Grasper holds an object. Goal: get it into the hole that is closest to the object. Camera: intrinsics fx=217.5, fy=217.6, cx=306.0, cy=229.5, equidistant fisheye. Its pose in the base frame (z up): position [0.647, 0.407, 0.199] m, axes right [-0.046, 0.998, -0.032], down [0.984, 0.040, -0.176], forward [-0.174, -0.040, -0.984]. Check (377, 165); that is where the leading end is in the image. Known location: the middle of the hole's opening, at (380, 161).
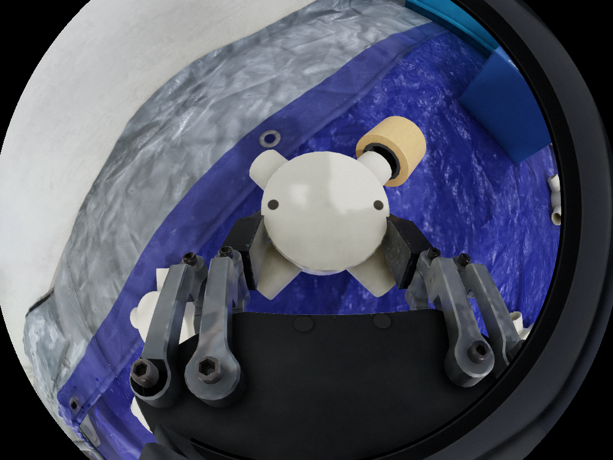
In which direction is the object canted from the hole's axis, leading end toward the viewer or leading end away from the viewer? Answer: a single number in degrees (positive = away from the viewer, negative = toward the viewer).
-7.1
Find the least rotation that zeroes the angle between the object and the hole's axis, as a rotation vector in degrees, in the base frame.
[-5, -5, 2]
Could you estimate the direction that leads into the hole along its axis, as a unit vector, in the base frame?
[-0.74, 0.63, -0.22]
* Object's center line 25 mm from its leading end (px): (355, 187)
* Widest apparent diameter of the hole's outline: 36 px
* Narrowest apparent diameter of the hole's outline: 24 px
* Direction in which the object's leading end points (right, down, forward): [0.70, -0.68, 0.20]
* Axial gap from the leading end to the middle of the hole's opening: 7.0 mm
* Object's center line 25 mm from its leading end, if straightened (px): (357, 186)
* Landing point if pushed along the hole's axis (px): (381, 160)
